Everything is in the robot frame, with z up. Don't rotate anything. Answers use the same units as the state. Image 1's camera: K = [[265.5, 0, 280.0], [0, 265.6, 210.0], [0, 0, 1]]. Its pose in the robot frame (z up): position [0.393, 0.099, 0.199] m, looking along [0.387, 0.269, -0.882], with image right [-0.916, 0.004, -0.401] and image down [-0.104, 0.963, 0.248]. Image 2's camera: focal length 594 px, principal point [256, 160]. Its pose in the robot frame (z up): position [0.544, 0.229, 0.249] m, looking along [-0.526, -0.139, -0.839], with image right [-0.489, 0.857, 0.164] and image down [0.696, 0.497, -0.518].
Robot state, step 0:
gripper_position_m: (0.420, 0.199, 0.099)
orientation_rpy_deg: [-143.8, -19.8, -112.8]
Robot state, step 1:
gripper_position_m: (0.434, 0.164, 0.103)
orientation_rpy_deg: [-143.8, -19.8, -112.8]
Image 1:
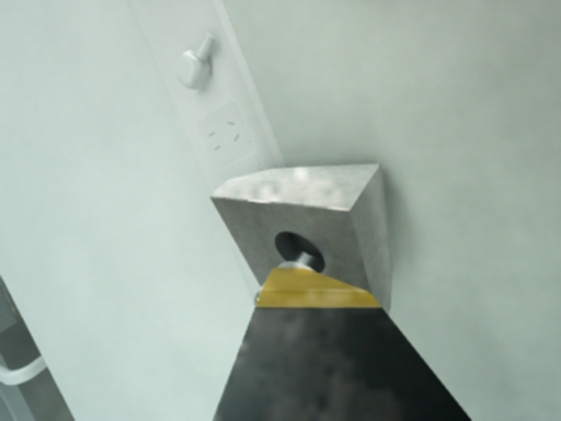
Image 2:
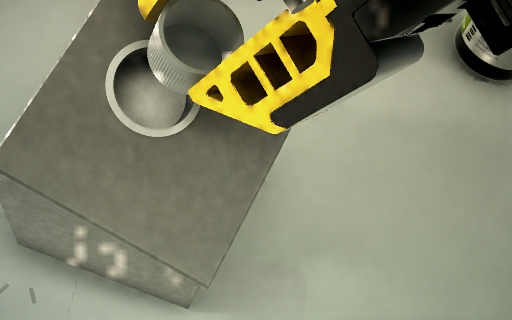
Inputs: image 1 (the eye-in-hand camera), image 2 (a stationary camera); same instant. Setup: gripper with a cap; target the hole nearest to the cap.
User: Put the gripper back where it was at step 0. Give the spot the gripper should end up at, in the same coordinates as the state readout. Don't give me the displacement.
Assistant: (0.420, 0.199, 0.099)
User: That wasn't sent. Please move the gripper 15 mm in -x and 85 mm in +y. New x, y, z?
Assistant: (0.419, 0.249, 0.103)
